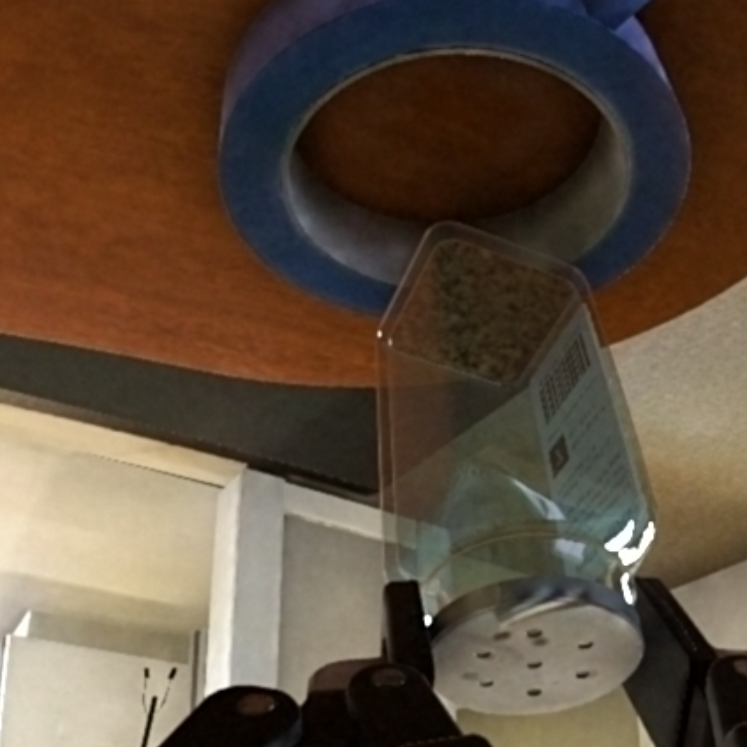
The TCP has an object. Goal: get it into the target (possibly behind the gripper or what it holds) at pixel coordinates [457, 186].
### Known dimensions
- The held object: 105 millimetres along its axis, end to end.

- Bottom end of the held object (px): [478, 303]
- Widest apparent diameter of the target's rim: 337 px
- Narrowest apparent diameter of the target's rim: 236 px
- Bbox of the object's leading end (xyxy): [371, 211, 588, 383]
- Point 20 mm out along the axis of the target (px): [464, 247]
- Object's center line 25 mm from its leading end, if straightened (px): [485, 383]
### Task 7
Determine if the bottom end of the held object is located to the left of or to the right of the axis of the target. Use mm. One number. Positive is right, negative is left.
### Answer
1.9
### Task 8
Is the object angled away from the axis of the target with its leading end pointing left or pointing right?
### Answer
Left
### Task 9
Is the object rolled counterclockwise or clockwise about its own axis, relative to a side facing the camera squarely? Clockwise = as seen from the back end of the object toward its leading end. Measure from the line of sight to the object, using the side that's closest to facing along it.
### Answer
Clockwise
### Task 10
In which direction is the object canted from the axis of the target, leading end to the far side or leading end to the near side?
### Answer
Far side
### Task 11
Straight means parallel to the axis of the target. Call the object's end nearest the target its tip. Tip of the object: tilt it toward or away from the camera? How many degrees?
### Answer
Toward, 14°
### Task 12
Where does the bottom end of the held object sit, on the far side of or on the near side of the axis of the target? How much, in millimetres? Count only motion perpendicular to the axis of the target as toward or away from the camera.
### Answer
33.1 mm to the far side
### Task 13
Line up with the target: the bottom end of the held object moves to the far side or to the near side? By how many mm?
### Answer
33.1 mm to the near side
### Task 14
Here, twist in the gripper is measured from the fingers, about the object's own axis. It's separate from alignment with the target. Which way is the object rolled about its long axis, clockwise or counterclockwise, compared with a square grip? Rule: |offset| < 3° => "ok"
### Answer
Clockwise
